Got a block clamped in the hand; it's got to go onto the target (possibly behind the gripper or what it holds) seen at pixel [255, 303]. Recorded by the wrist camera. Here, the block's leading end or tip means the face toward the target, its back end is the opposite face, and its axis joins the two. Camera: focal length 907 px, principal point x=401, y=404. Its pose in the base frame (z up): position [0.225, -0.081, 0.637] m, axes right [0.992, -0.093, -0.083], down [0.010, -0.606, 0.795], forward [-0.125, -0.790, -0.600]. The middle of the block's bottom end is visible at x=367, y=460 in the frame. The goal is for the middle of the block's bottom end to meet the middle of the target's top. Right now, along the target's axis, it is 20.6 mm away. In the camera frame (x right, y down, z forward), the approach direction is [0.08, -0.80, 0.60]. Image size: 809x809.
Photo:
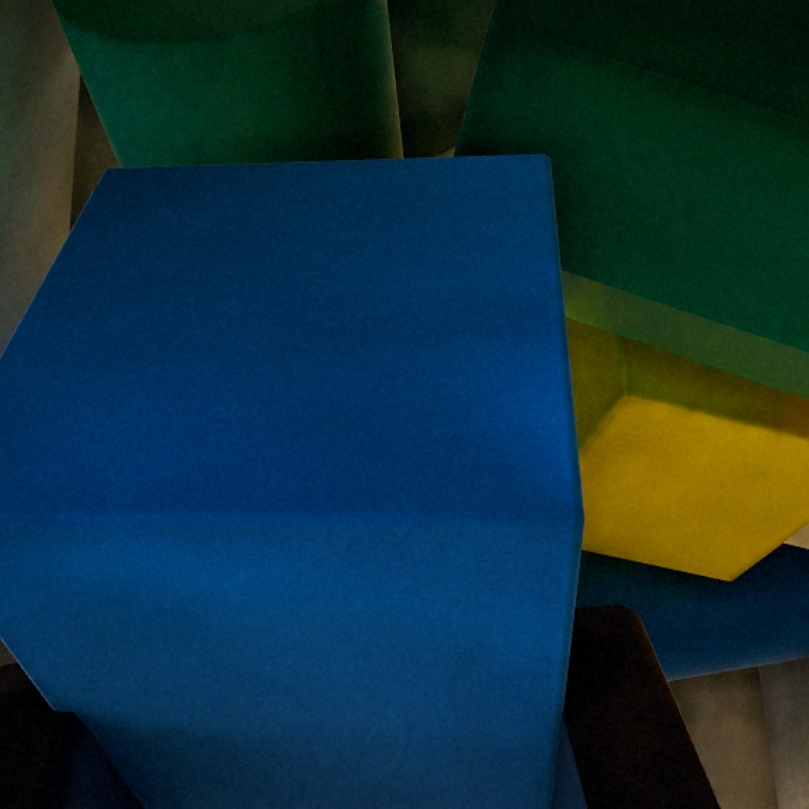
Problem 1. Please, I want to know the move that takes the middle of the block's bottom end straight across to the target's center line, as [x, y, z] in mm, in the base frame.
[-14.2, -1.9, 0.0]

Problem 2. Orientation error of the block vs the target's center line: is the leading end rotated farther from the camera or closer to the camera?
Farther

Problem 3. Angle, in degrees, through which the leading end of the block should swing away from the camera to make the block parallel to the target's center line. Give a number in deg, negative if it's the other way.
-8

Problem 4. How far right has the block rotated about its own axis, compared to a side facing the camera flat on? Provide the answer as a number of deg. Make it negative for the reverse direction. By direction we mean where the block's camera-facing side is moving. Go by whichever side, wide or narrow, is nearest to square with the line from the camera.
-10

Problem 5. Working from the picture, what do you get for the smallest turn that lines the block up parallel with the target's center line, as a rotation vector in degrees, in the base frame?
[7, -2, 0]

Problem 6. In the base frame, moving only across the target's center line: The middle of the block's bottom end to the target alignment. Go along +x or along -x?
-x

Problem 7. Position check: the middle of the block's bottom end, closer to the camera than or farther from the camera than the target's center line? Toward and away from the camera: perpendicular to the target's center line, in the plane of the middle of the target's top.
Closer

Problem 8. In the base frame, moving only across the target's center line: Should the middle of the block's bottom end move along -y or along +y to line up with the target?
-y

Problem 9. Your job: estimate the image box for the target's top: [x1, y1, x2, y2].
[124, 39, 345, 461]

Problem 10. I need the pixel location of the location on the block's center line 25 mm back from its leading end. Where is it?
x=333, y=739

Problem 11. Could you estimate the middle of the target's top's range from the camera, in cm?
9.6 cm

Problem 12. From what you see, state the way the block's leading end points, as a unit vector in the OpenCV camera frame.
[0.06, -0.71, 0.70]

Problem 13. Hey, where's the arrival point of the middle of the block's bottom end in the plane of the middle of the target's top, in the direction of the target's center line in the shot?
x=389, y=289
